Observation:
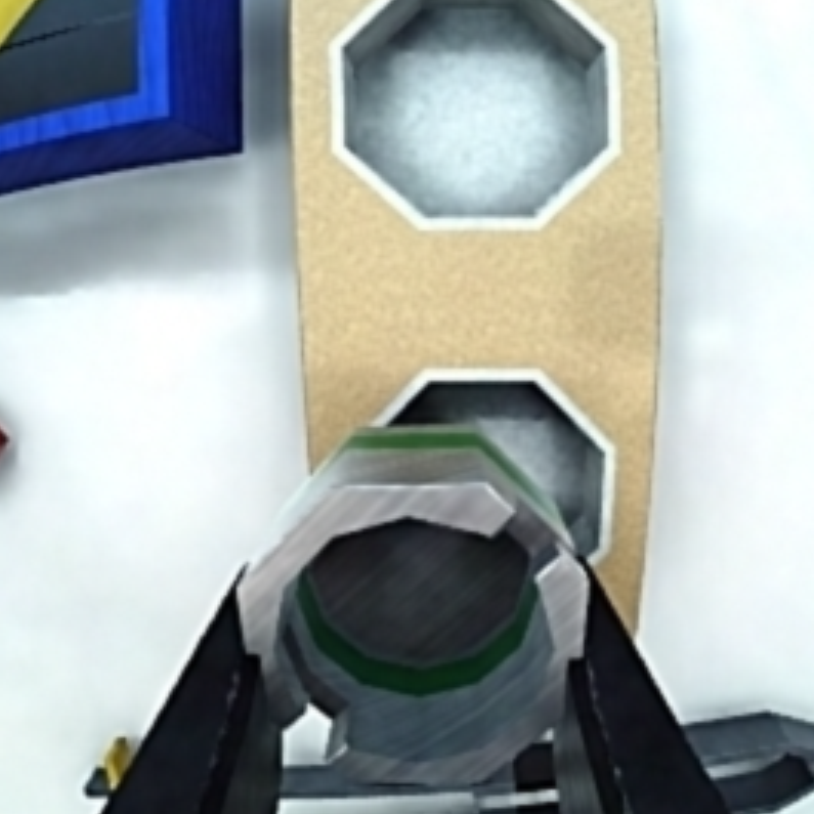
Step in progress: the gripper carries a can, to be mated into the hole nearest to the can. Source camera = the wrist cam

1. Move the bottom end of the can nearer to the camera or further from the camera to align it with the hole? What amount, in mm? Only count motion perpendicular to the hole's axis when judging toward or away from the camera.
2.6 mm nearer

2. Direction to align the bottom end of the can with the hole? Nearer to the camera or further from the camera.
Nearer

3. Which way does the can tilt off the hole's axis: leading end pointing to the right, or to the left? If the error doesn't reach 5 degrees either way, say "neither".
neither

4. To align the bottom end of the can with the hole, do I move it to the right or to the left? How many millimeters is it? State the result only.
10.6 mm right

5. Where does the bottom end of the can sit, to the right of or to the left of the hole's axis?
Left

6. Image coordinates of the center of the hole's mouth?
(482, 501)

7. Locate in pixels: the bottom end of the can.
(419, 555)

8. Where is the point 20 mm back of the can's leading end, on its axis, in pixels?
(415, 613)

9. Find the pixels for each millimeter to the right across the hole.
5.6

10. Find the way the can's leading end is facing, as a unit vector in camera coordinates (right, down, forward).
[0.02, -0.39, 0.92]

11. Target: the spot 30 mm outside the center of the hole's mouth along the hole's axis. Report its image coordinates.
(491, 569)

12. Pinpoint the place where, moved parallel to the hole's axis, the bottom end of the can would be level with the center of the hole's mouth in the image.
(422, 516)
